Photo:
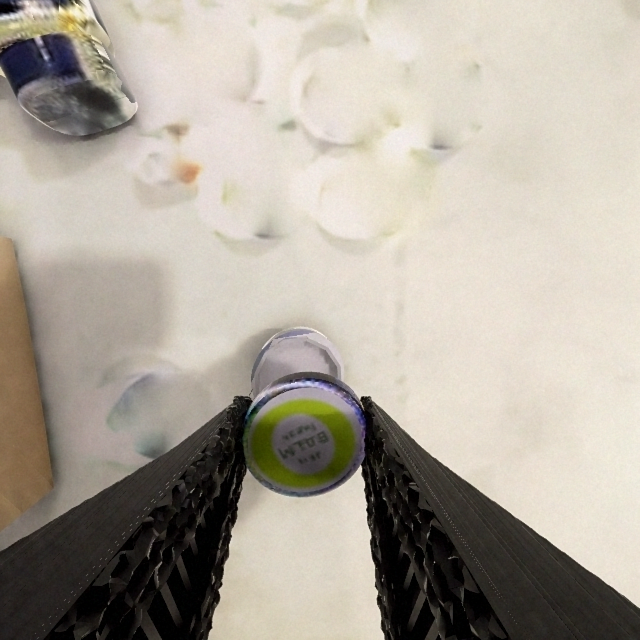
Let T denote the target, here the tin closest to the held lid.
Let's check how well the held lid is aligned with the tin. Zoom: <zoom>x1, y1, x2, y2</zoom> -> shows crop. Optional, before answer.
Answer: <zoom>190, 250, 420, 480</zoom>
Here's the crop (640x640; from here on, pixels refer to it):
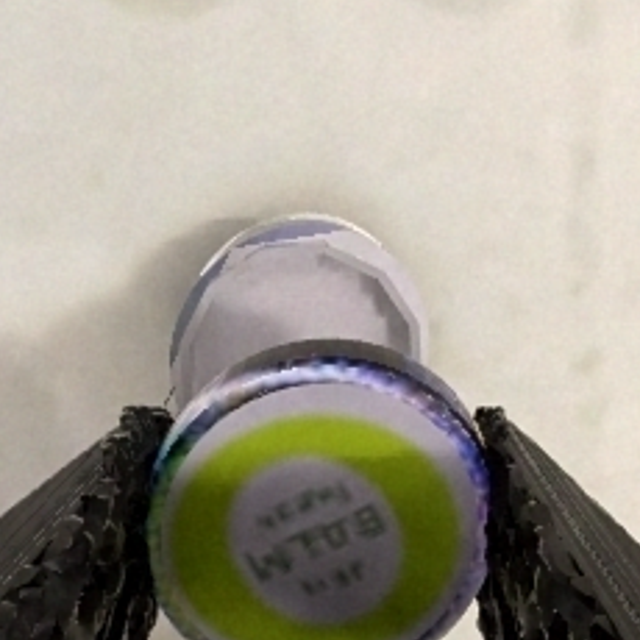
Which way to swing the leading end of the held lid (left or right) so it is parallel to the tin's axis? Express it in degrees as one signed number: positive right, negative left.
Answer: -6
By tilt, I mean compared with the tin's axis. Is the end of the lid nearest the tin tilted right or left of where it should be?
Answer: right
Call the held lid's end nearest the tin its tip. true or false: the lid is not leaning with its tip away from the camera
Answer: true
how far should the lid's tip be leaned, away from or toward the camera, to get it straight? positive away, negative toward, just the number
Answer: +5°
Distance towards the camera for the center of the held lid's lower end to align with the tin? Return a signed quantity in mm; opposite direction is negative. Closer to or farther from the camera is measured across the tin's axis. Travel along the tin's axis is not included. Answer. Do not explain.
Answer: 11.1
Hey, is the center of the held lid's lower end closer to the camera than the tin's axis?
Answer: no
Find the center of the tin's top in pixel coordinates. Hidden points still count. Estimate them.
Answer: (303,365)
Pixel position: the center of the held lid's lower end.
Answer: (320,500)
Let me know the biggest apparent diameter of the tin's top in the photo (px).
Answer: 247
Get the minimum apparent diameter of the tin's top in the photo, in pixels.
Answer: 235
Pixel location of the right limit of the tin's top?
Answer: (423,346)
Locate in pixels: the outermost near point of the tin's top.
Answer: (286,244)
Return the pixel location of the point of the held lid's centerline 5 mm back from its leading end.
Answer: (319,525)
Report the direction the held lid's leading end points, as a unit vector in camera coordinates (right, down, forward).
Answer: [-0.02, -0.17, 0.99]
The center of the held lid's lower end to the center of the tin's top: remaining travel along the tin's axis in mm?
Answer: 18.6 mm
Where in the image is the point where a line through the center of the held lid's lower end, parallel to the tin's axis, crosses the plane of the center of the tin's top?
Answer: (312,439)
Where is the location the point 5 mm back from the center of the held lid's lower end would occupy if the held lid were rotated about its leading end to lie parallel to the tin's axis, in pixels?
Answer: (323,521)
